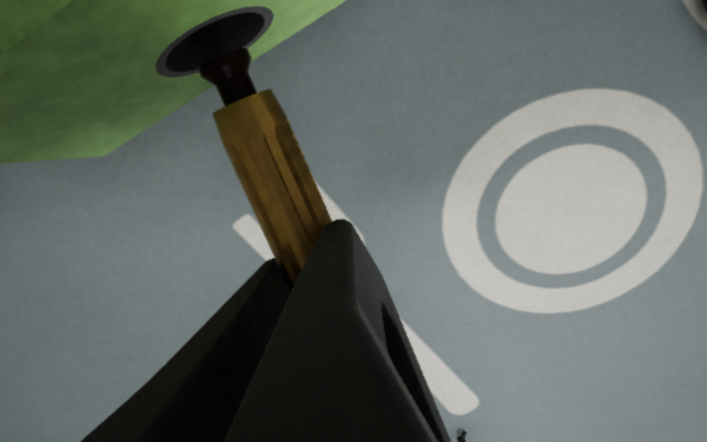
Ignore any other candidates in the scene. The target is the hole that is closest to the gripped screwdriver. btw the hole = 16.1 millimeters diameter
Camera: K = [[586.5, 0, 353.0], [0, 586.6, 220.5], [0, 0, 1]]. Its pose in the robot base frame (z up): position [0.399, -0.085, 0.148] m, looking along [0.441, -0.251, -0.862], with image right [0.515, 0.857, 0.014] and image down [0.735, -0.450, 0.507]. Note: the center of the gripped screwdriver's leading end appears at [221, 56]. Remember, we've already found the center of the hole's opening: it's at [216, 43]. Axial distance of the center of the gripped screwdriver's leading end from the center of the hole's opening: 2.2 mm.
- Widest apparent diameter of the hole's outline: 109 px
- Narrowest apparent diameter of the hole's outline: 38 px
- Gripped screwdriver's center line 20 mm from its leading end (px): [277, 180]
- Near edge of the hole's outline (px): [206, 25]
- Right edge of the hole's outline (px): [264, 19]
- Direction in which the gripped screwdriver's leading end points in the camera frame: [-0.39, -0.90, -0.19]
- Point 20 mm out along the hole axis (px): [280, 163]
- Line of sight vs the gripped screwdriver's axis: 82 deg
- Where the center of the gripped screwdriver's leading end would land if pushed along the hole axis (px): [214, 43]
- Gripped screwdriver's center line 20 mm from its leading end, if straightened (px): [286, 176]
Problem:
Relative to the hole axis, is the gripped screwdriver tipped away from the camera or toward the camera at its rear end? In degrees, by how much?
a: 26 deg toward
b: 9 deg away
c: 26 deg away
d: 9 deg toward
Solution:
b
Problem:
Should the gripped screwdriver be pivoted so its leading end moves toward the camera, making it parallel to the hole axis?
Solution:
No
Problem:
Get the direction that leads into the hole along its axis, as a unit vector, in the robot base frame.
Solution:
[-0.90, 0.00, -0.43]
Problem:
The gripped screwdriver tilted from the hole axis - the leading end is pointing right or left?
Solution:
Right
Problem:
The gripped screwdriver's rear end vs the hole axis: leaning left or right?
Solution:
Left
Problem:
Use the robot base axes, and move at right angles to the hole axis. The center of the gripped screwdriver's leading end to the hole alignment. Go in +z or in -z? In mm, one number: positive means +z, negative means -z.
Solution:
-0.2
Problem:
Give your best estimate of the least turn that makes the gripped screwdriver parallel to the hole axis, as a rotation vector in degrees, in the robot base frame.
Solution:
[-3, -8, 6]
